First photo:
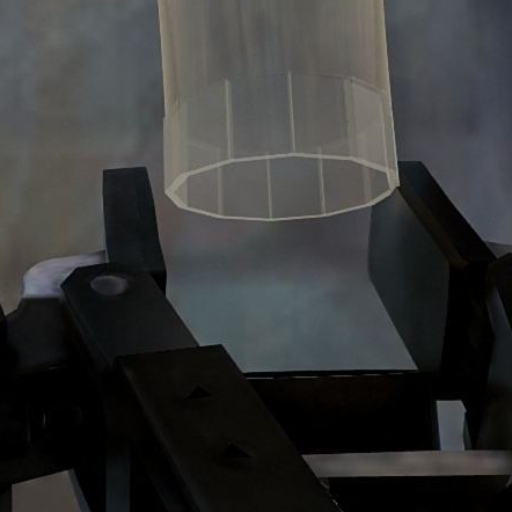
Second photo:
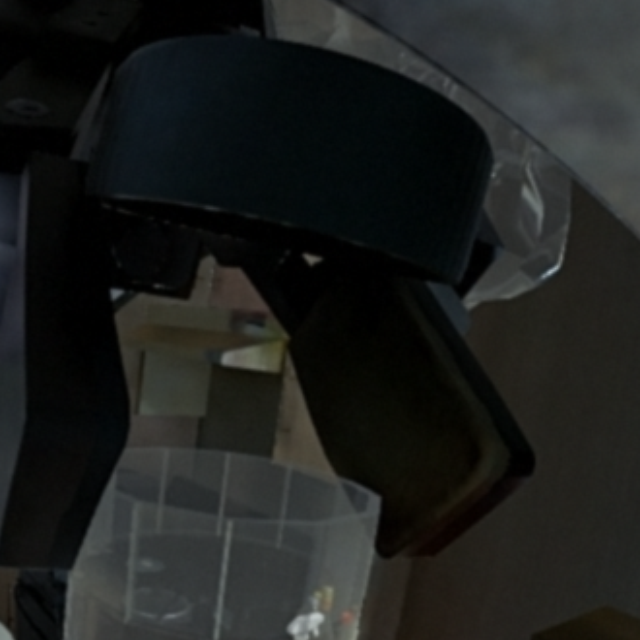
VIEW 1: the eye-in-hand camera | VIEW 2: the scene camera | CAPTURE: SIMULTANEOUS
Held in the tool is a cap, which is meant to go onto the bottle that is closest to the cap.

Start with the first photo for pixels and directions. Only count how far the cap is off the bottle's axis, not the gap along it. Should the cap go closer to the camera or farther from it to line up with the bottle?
Closer

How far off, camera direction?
2.3 mm too far from the camera.

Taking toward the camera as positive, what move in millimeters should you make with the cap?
2.3 mm

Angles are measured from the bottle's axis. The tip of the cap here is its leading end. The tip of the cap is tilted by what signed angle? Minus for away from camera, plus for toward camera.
+8°

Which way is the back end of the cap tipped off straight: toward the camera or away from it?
The back end is tipped away from the camera.
